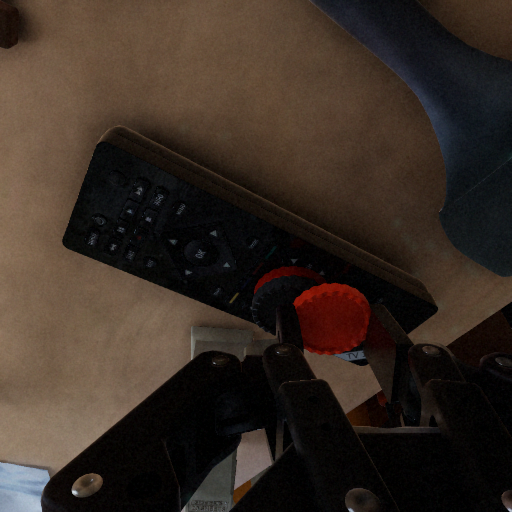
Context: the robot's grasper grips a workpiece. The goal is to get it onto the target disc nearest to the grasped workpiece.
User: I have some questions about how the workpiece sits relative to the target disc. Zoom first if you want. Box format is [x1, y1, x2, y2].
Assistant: [200, 190, 500, 490]
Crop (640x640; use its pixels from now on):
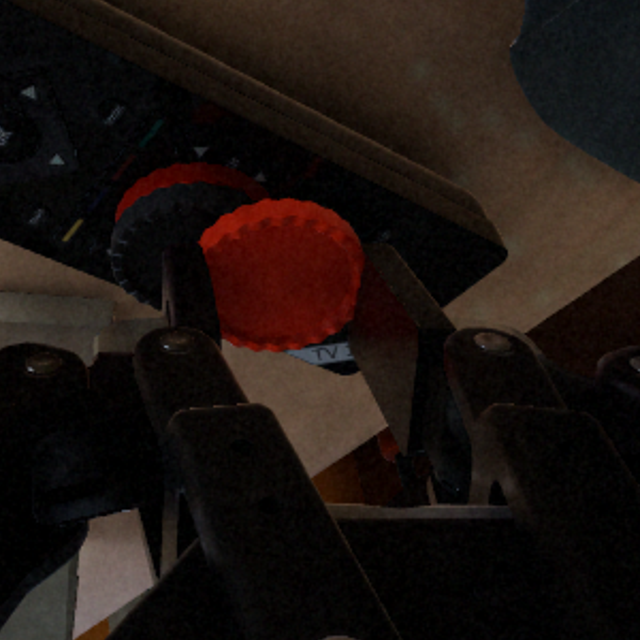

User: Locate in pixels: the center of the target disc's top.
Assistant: (194, 263)

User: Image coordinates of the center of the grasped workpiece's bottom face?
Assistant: (274, 266)

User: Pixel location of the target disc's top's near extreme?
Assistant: (185, 203)

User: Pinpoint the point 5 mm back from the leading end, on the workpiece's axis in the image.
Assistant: (278, 284)

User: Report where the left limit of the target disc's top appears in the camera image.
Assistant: (111, 271)

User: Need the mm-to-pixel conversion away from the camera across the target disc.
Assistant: 3.4

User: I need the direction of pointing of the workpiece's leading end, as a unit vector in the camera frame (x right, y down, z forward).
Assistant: [0.00, -0.53, 0.85]

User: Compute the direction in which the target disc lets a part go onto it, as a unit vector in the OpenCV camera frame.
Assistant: [0.02, -0.65, 0.76]

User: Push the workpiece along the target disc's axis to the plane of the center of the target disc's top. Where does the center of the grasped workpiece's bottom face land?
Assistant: (272, 252)

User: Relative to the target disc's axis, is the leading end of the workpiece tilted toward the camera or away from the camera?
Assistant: Away

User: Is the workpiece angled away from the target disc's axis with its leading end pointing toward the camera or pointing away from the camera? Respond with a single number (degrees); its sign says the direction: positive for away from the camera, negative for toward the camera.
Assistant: +8

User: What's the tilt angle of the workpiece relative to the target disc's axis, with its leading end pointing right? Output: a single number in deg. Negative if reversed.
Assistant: -2

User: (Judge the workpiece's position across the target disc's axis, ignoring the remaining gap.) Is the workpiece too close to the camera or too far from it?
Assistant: Too close

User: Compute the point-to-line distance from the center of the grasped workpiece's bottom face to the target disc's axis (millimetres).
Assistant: 15.3
